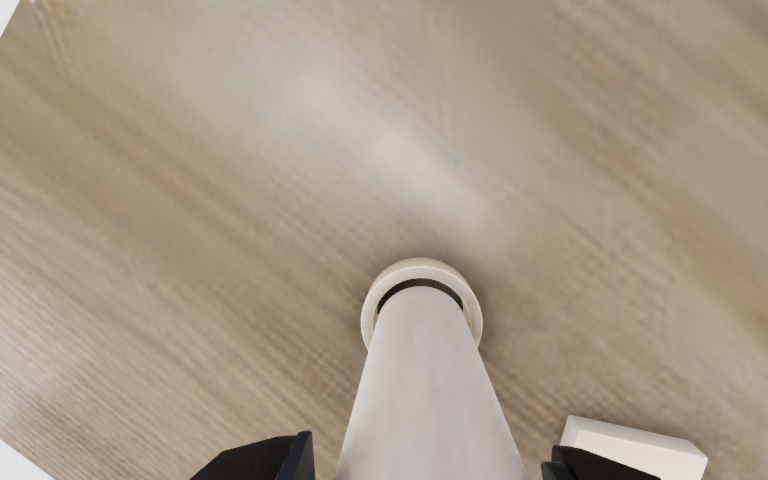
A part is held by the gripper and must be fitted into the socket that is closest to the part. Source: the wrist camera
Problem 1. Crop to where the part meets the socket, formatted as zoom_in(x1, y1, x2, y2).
zoom_in(280, 180, 580, 480)
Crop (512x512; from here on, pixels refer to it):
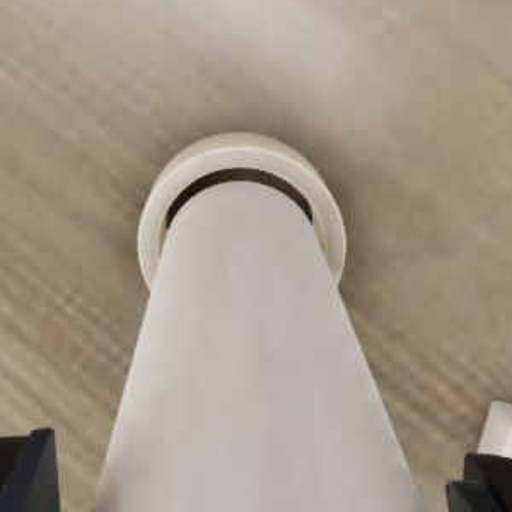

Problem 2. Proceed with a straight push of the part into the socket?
Yes. It's lined up and straight, so slide it straight in.
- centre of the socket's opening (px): [240, 249]
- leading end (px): [240, 254]
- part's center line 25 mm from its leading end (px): [244, 320]
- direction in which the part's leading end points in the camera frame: [0.08, -0.14, 0.99]
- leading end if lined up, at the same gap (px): [241, 255]
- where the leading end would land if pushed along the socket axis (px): [240, 249]
